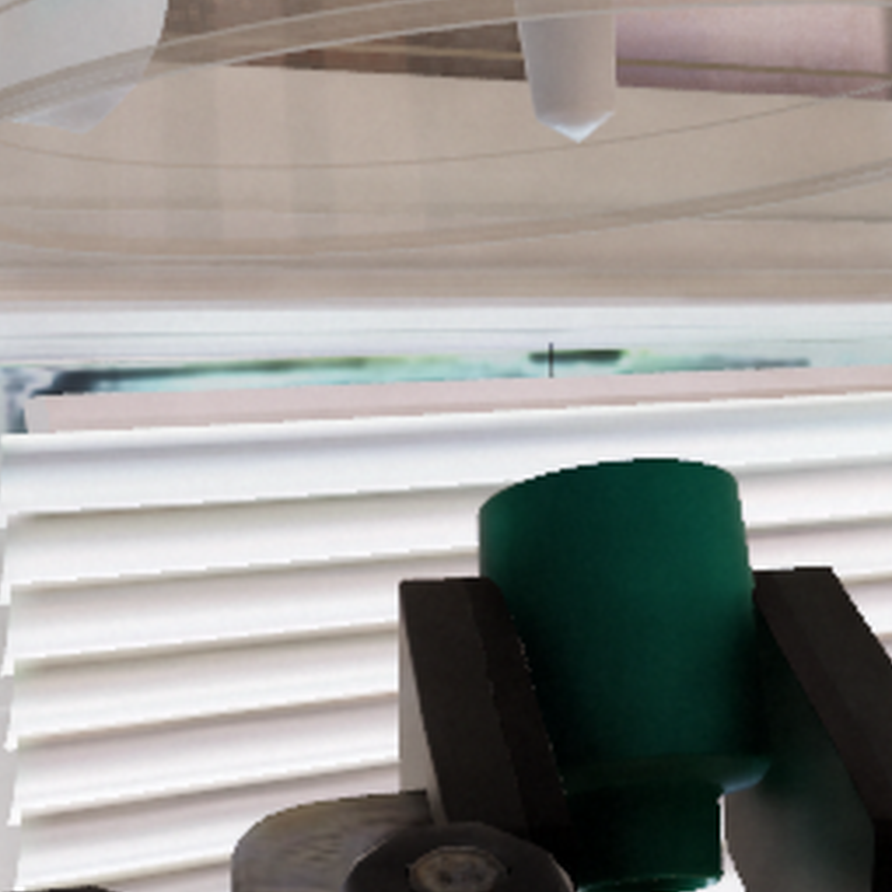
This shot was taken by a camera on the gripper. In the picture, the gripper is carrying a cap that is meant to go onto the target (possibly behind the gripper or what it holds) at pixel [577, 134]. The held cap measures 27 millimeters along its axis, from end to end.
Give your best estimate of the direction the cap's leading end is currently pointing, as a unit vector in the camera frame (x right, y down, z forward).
[-0.06, -0.93, 0.36]
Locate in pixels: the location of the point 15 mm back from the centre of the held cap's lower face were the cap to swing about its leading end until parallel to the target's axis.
(627, 710)
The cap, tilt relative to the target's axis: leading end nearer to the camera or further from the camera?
Further
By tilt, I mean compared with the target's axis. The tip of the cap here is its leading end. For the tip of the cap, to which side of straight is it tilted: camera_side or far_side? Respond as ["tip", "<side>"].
["tip", "far_side"]
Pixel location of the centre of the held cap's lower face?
(605, 494)
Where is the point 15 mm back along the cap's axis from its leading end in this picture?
(625, 705)
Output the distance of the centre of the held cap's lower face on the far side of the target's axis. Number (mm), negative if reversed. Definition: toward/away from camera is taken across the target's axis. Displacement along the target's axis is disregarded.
-5.4
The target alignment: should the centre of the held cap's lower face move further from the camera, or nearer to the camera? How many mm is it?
Further, 5.4 mm
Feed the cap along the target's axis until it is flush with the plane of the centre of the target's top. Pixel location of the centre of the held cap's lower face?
(567, 121)
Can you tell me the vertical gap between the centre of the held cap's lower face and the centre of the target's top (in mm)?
26.4 mm
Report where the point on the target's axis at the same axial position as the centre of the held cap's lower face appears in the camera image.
(614, 495)
